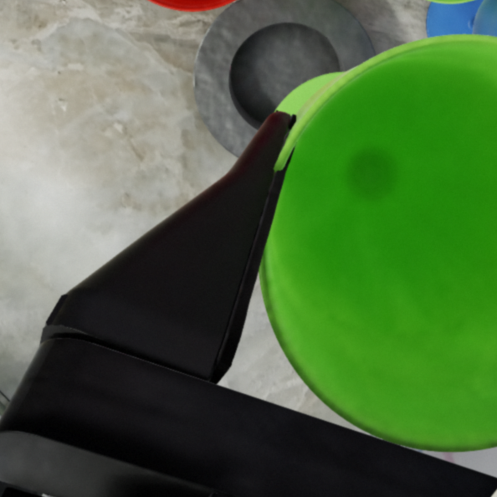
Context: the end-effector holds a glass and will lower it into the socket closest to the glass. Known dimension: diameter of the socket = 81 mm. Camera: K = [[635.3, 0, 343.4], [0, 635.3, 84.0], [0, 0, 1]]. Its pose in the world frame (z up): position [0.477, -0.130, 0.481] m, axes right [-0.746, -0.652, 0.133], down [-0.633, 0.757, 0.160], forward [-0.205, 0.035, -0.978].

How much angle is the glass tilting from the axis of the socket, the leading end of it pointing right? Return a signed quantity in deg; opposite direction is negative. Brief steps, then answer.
Leading end at (345, 154)
50 mm back along its center line: (364, 168)
If it were straight, that would be at (362, 189)
The difference has a component of 1.6 px right
At about 2.61 px/mm, that's 1.6 / 2.61 = 0.6 mm
Its rear end leans asin(0.6 / 50) = 1° that way, so its leading end points left
So: -1
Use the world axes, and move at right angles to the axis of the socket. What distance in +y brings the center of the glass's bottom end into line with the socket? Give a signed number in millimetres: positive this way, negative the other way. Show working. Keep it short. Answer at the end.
Move right ≈ -18.4 mm, along [-0.75, -0.66, 0.00]
Move down in the image ≈ -9.3 mm, along [-0.66, 0.75, 0.00]
y: -18.4 × -0.66 + -9.3 × 0.75 = 5.2 mm
So: +5.2
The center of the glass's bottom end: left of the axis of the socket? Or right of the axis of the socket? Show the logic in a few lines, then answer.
Leading end at (345, 154), socket at (287, 80)
Gap along the axis ≈ 159.2 mm
Pushed straight in, it lands at (314, 93)
Its miss has a component of 26.3 px right
Scale that way ≈ 1.43 px/mm
Offset = 26.3 / 1.43 = 18.4 mm
So: Right
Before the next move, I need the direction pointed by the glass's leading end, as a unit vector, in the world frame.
[-0.10, 0.13, -0.99]
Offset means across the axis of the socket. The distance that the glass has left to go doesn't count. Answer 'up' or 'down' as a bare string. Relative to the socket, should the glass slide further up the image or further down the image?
up
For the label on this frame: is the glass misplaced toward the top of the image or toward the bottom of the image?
Bottom
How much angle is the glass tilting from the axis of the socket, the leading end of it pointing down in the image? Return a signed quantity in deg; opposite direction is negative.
+9
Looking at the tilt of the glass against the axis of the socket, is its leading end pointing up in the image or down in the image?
Down
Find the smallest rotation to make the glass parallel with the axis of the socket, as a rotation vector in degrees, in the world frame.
[-8, -6, 0]
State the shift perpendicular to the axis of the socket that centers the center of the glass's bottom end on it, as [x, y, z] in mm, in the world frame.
[19.9, 5.1, 0.0]
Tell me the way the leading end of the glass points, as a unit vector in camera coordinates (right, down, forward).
[-0.14, 0.00, 0.99]
